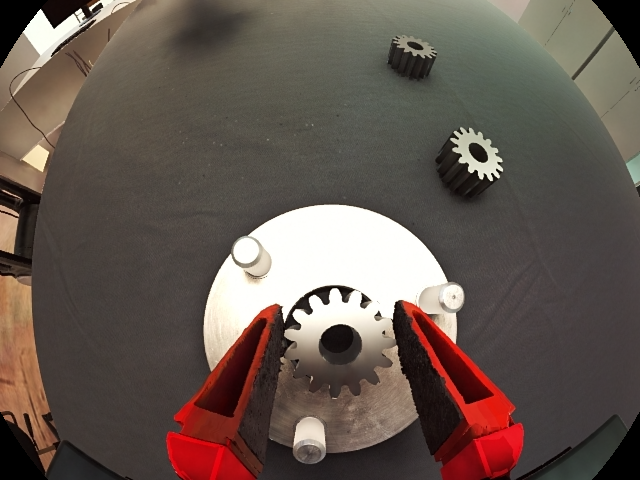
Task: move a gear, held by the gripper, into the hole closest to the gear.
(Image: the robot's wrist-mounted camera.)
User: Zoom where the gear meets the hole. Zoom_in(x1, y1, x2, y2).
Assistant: zoom_in(240, 250, 430, 440)
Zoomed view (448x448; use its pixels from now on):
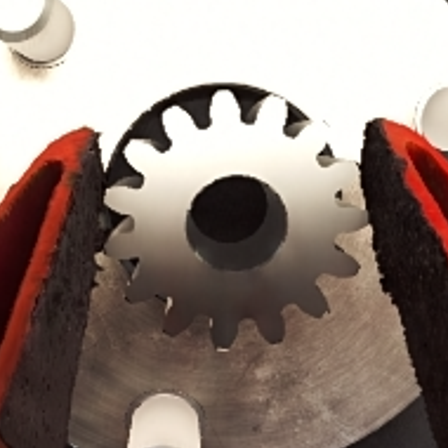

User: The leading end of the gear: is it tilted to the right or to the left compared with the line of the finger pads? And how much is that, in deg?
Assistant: 0 deg

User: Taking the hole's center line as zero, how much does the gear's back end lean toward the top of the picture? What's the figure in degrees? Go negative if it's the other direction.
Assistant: -1

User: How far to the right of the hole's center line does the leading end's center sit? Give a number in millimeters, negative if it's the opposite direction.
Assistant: 0

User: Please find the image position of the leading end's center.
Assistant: (228, 205)

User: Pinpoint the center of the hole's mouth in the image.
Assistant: (223, 200)

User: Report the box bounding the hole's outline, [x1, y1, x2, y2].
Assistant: [103, 82, 339, 313]

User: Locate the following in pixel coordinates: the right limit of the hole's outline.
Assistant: (341, 195)

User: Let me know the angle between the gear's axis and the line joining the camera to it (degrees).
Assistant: 7

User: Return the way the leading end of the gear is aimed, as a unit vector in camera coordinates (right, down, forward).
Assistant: [0.02, 0.27, 0.96]

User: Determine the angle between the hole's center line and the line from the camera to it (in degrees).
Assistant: 7

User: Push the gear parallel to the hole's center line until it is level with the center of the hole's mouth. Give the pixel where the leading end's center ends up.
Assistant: (225, 201)
